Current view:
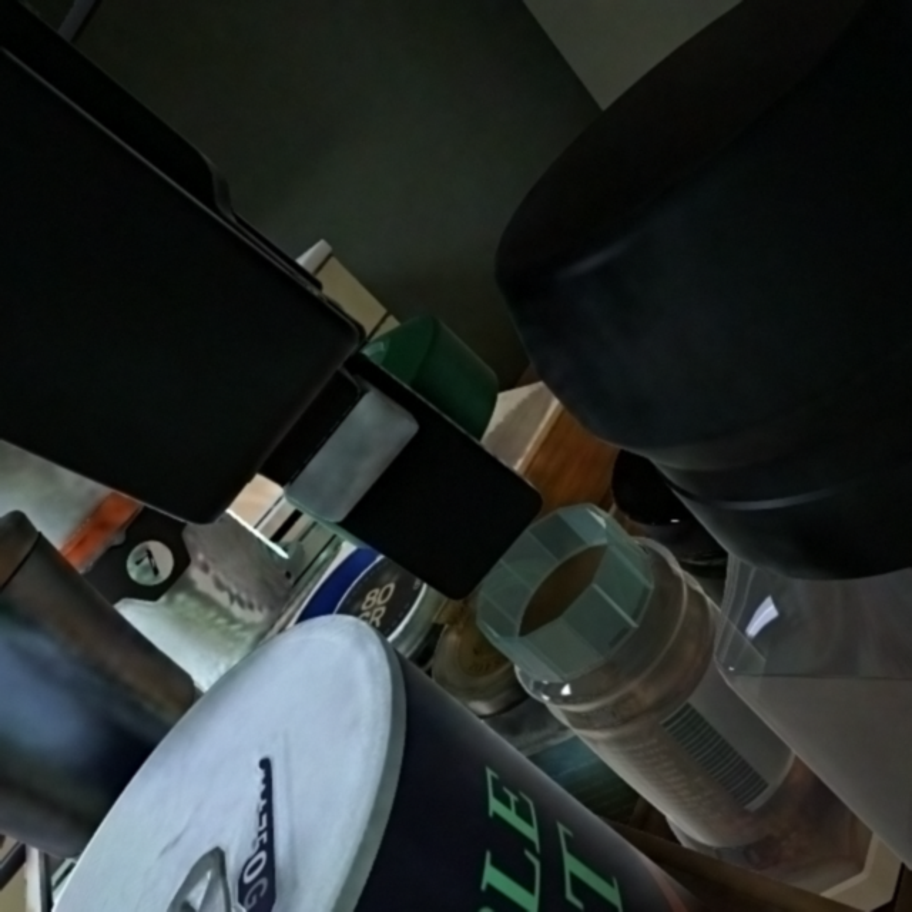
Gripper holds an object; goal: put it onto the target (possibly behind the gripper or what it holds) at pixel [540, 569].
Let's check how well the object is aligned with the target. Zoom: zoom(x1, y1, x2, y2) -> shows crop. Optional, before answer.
zoom(240, 330, 630, 720)
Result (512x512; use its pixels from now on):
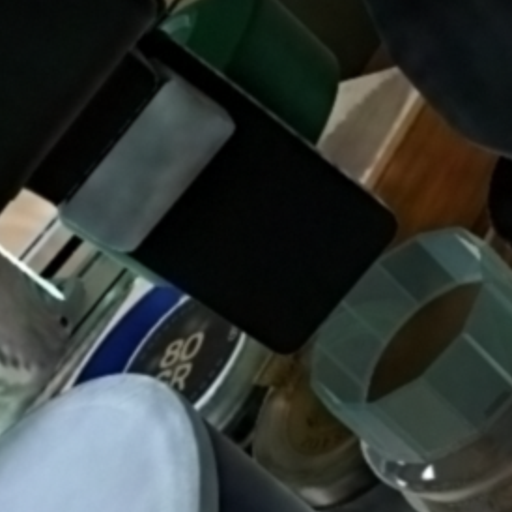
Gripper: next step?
Tilt the object's tail end 5 degrees up in the image, pivoting on its leading end. Then push it straight on.
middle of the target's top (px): [395, 314]
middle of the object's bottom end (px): [238, 164]
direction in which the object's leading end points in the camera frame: [0.72, 0.58, 0.37]
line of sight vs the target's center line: 58 degrees
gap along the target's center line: 35 mm
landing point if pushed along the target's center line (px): [395, 317]
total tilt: 5 degrees
